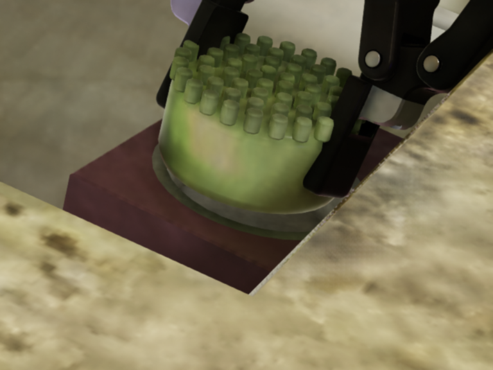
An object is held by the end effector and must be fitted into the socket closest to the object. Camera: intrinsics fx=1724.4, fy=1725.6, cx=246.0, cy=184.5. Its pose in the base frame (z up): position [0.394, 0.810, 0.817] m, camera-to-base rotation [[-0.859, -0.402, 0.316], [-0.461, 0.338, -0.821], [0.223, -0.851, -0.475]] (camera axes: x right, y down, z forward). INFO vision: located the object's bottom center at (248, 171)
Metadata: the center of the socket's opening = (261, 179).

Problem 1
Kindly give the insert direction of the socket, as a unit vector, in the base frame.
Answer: [0.00, 0.00, -1.00]
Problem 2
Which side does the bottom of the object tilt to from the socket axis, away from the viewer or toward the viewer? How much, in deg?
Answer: 1.5 degrees toward
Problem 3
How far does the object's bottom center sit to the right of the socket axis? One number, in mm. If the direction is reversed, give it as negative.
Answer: -4.5
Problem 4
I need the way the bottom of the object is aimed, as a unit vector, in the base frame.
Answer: [-0.02, 0.02, -1.00]
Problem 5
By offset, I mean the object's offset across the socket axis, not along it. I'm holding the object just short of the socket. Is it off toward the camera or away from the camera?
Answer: It's off toward the camera.
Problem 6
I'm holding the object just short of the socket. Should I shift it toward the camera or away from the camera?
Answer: I should shift it away from the camera.
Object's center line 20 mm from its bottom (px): (262, 116)
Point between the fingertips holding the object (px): (243, 159)
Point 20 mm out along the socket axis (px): (275, 125)
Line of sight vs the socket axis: 61.9 degrees
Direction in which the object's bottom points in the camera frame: [-0.22, 0.86, 0.45]
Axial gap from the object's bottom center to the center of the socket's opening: 4.0 mm
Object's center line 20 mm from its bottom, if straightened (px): (262, 117)
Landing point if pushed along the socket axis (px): (245, 181)
